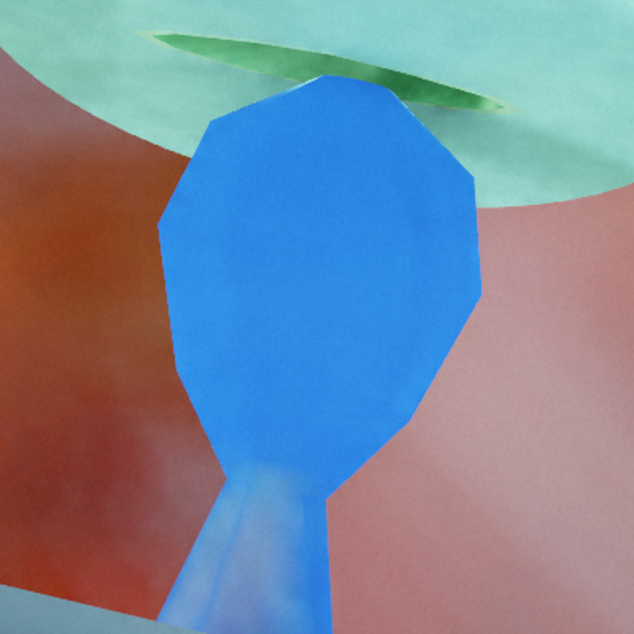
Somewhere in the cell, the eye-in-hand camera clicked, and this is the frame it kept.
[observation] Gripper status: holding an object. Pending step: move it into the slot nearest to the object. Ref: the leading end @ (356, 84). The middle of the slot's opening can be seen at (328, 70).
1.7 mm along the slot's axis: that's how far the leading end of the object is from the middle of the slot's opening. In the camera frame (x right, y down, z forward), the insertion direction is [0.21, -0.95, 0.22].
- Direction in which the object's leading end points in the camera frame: [0.21, -0.96, 0.19]
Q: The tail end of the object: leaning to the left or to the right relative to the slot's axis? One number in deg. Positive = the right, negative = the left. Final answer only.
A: 0
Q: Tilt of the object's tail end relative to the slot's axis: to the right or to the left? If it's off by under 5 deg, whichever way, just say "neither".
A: neither
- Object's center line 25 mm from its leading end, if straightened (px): (309, 311)
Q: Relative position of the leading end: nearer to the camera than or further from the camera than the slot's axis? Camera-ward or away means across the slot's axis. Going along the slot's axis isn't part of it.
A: Nearer
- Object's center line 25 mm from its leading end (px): (307, 313)
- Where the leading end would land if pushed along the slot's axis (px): (359, 70)
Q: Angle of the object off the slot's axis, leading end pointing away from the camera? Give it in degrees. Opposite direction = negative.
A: -2
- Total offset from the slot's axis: 3.6 mm
